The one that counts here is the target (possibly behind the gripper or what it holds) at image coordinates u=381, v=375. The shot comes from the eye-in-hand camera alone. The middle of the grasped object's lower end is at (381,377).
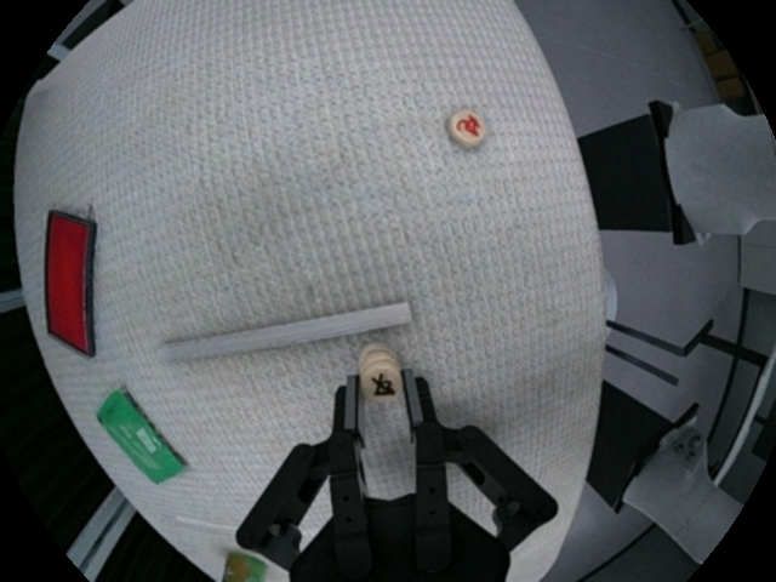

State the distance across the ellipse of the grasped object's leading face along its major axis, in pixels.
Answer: 40 px
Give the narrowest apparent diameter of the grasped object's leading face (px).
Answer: 35 px
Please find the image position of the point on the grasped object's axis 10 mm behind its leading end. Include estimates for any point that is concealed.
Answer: (381,385)
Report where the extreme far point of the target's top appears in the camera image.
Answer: (384,391)
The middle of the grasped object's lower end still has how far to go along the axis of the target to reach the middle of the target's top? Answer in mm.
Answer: 2.3 mm
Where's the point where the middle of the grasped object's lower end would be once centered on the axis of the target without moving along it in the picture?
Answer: (381,376)
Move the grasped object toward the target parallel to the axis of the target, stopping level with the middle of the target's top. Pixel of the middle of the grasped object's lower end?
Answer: (381,375)
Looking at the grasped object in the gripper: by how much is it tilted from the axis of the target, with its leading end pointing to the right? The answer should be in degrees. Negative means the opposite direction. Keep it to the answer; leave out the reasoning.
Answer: 5
